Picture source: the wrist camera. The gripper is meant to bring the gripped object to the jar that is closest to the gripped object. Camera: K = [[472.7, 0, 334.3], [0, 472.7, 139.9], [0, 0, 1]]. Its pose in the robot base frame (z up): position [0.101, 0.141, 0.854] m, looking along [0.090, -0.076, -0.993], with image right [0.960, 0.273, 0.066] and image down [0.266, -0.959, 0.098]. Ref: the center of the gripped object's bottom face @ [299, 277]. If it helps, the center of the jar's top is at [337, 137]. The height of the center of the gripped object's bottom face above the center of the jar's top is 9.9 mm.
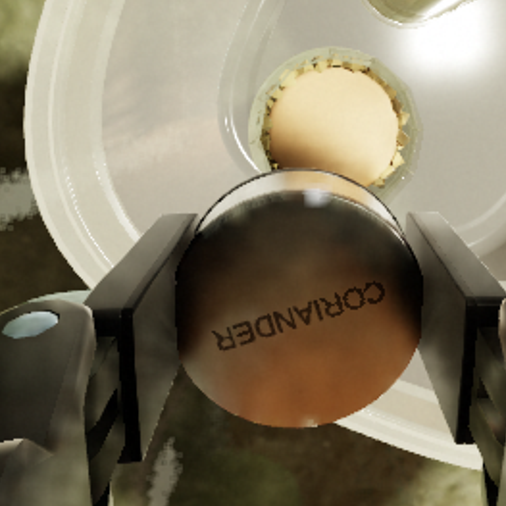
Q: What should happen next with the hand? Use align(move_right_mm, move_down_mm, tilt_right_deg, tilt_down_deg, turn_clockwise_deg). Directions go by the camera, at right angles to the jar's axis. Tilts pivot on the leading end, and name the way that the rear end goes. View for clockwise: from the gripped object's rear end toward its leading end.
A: align(8.2, -26.9, 0, -3, 0)

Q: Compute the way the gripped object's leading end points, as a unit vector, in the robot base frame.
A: [-0.02, 0.05, -1.00]

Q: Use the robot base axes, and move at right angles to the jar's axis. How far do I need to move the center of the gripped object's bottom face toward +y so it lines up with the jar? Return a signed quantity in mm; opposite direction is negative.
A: 28.1

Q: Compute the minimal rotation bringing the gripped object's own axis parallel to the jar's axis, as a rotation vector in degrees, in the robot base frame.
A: [-3, -1, 0]

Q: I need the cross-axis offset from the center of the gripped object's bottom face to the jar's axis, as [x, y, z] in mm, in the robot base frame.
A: [0.5, 28.1, 0.0]

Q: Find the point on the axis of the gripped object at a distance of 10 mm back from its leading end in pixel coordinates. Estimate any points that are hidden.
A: [299, 301]

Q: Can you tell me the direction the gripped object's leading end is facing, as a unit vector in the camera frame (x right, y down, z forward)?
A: [-0.07, -0.15, 0.99]

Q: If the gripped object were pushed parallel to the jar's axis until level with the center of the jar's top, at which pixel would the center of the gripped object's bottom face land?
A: [299, 259]

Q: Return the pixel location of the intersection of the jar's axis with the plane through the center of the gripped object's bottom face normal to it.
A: [340, 141]
